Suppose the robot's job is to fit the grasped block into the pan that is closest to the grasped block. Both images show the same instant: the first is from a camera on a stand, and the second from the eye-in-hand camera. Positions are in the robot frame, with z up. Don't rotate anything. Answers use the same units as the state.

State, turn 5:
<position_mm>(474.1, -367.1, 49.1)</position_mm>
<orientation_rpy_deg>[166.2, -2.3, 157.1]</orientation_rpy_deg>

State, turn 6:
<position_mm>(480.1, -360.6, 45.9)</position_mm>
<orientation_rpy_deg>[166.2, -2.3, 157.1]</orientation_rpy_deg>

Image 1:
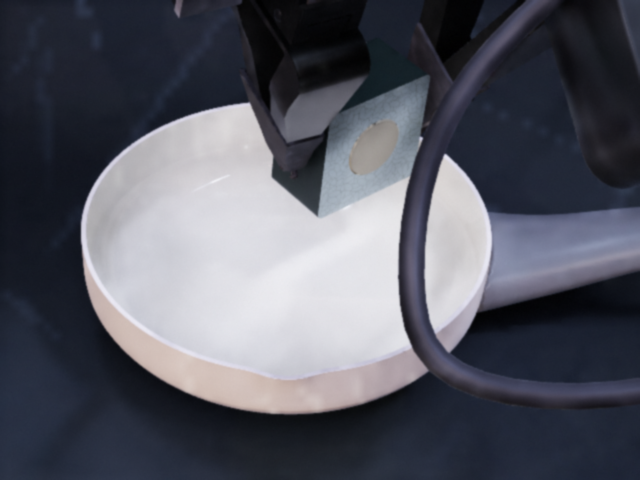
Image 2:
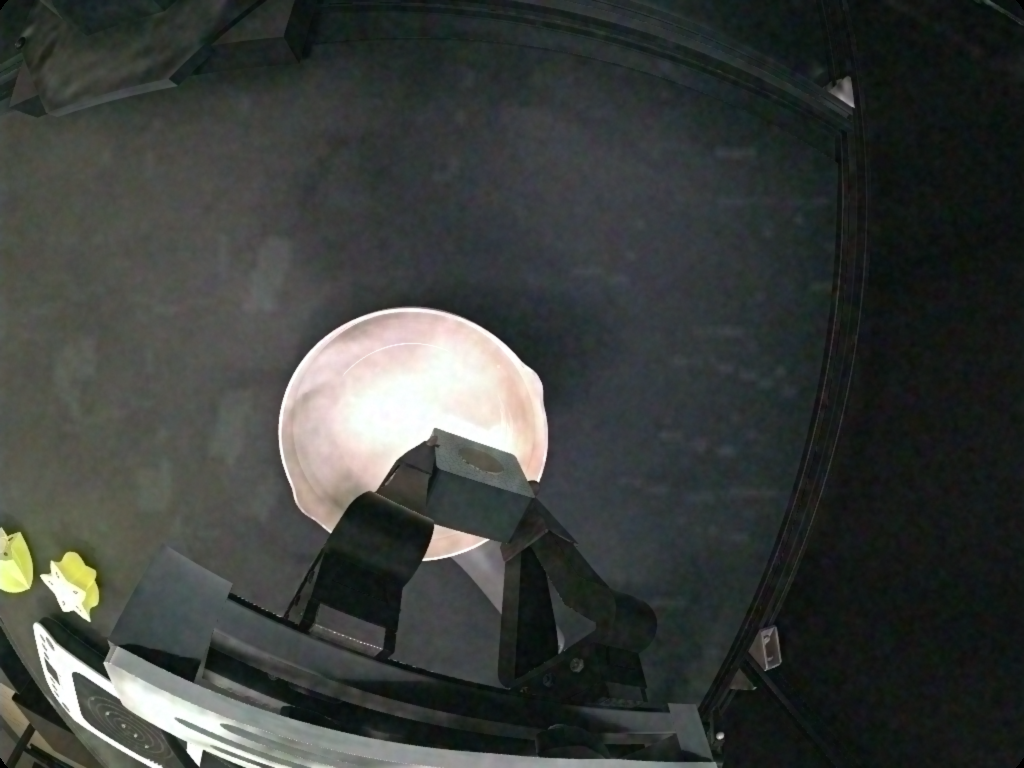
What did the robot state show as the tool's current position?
(480.1, -360.6, 45.9)
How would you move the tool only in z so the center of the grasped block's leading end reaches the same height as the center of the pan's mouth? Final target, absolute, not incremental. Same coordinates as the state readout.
(480.1, -360.6, 41.7)
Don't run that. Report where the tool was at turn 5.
(474.1, -367.1, 49.1)
